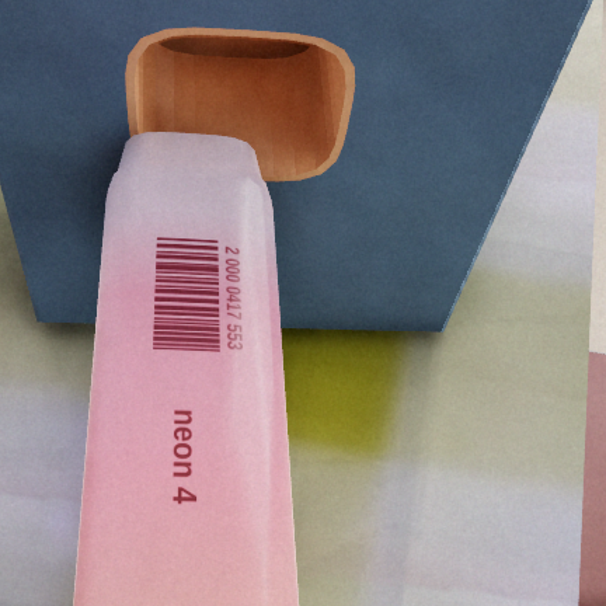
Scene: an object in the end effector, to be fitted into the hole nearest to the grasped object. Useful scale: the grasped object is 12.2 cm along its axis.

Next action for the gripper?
Swing the object's rear end 5.2° further from the camera, pivoting on its leading end. Shift the object 8.0 mm to the right and 7.2 mm nearer to the camera. Then push it straight in.

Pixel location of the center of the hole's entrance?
(239, 112)

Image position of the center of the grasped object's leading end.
(190, 167)

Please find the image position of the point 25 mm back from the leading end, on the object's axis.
(189, 278)

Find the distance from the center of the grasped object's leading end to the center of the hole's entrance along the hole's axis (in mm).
1.5

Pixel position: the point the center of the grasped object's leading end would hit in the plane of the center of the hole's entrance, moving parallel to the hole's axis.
(190, 160)

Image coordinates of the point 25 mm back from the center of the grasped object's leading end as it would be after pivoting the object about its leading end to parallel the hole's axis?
(193, 291)
